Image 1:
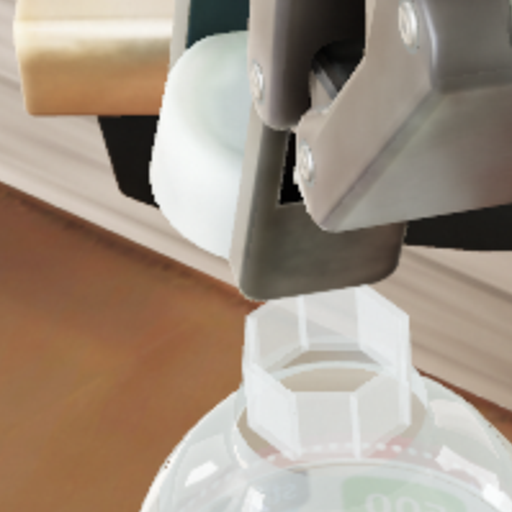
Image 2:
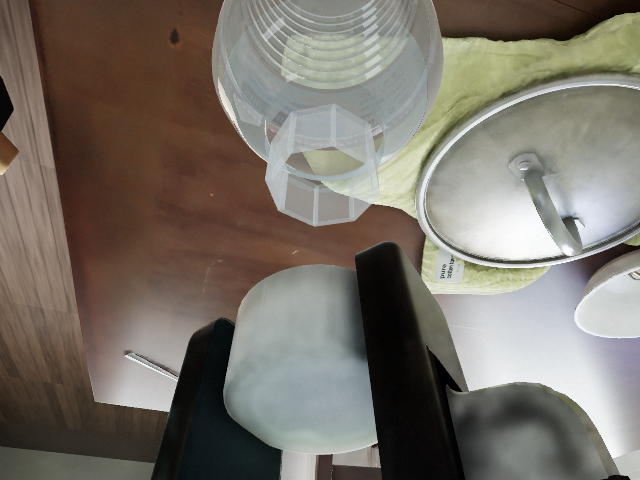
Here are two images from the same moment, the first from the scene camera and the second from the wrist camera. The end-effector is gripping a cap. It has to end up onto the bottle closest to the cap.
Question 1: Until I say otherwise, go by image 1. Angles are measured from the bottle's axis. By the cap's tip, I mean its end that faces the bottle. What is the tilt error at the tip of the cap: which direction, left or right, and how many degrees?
Left, 11°

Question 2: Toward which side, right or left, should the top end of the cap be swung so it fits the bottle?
left

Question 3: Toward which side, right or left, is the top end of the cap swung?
right

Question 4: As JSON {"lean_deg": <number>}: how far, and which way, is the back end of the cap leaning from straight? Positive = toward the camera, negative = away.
{"lean_deg": 5}

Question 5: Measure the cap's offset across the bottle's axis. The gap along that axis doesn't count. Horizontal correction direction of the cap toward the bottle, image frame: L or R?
R

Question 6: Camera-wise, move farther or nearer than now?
Nearer
